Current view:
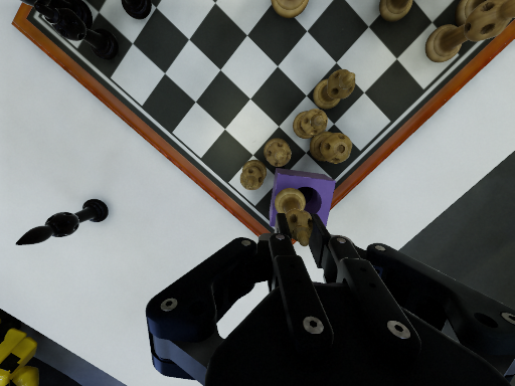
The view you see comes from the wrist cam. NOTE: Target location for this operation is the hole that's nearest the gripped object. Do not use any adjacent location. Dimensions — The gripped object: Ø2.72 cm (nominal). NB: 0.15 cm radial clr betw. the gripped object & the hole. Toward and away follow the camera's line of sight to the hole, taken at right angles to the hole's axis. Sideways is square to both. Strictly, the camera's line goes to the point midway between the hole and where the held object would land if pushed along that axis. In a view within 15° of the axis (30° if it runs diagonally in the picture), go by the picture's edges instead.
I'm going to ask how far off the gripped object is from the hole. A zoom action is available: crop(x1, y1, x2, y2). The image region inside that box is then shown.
crop(230, 160, 350, 280)
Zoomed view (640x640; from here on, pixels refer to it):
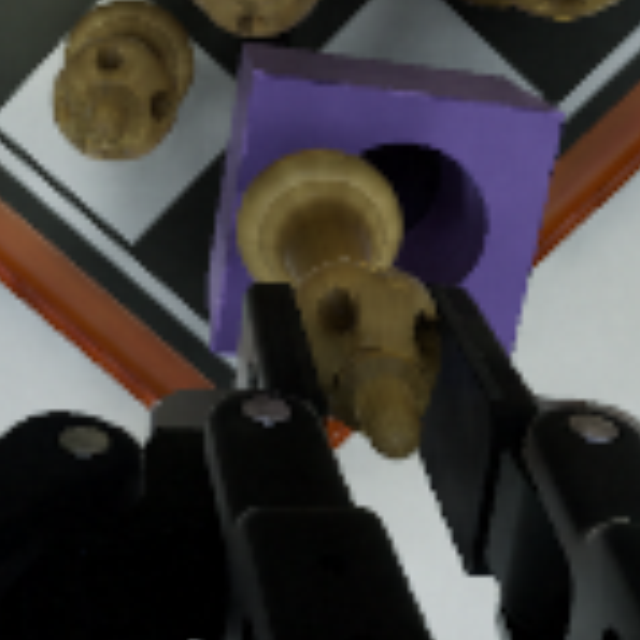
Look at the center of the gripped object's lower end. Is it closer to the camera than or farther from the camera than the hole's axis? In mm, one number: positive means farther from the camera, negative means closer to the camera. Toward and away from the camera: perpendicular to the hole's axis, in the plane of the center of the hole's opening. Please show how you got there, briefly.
Leading end at (315, 221), hole at (398, 227)
Gap along the axis ≈ 5.5 mm
Pushed straight in, it lands at (312, 213)
Its miss has a component of 50.2 px closer to the camera
Scale that way ≈ 5.54 px/mm
Offset = 50.2 / 5.54 = 9.1 mm
Final answer: -9.1
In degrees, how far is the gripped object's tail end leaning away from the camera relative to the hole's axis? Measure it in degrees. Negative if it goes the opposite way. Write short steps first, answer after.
If it were straight, the gripped object would be seen about 17° from end-on
It's seen about 23° from end-on
Its tail end leans 23 - 17 = 6° farther from the camera, so its leading end points closer to the camera
Final answer: 6
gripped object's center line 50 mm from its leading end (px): (369, 366)
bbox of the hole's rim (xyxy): [311, 142, 487, 309]
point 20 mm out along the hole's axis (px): (420, 262)
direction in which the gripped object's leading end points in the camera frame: [0.00, -0.34, 0.94]
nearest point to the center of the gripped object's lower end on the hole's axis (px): (404, 236)
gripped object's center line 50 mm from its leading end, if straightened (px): (356, 328)
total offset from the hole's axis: 15.1 mm
